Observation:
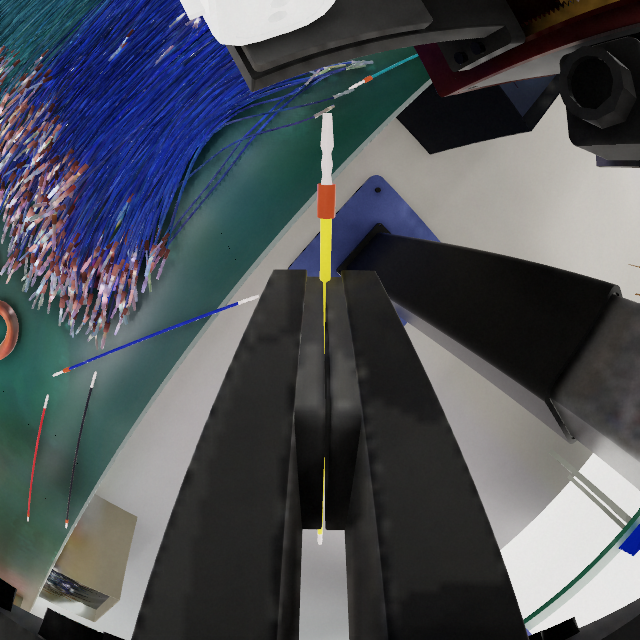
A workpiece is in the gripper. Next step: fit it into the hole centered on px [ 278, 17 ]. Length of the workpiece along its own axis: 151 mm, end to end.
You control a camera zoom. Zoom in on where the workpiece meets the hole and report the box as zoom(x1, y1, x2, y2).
zoom(160, 0, 490, 330)
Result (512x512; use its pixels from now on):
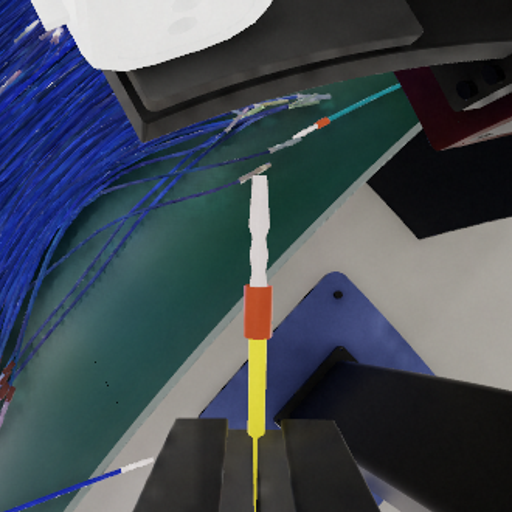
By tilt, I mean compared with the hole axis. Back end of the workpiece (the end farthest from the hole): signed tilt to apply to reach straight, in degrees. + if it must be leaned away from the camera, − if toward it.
-5°
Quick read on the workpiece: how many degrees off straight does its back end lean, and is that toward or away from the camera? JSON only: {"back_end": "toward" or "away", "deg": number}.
{"back_end": "away", "deg": 5}
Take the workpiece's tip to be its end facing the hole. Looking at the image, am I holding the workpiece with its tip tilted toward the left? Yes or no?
No
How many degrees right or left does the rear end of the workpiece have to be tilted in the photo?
26° right.
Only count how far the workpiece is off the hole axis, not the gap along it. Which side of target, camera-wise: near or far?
Far.
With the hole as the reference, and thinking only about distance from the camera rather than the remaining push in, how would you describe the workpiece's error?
Further from the camera than the target
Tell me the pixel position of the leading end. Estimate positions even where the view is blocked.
(259, 175)
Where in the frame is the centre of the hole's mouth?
(183, 27)
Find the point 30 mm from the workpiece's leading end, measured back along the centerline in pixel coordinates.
(256, 439)
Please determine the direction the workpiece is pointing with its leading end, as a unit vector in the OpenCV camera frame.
[0.01, -0.86, -0.51]
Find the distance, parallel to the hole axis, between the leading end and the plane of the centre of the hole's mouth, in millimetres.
16.2 mm
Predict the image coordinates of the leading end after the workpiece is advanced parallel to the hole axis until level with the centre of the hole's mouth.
(194, 54)
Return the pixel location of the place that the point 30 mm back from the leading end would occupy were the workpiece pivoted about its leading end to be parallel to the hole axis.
(369, 428)
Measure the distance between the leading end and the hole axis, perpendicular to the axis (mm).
6.9 mm
